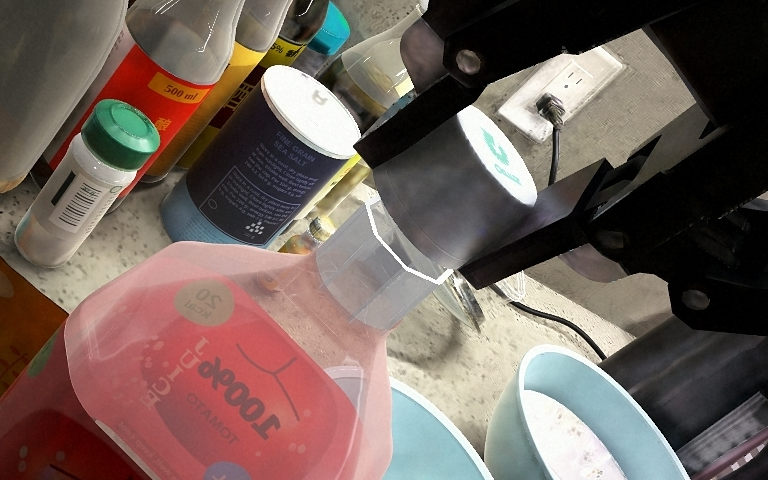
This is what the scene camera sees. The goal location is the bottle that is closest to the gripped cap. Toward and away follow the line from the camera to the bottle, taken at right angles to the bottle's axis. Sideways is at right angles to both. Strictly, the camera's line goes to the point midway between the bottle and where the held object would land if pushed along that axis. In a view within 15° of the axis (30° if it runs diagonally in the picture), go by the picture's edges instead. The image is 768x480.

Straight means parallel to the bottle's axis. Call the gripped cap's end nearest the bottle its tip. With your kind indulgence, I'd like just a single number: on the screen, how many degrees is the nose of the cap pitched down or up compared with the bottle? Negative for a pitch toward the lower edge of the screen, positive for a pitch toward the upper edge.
+6°

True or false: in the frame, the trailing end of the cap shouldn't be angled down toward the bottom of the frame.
True

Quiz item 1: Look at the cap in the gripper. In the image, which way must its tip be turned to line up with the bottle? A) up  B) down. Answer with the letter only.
B

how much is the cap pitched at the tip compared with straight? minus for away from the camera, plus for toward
+2°

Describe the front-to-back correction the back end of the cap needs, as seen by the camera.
Leaning toward the camera

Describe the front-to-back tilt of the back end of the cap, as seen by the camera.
Leaning away from the camera

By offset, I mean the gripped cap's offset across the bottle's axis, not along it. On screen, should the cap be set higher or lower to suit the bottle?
lower

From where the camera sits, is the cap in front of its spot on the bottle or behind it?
behind
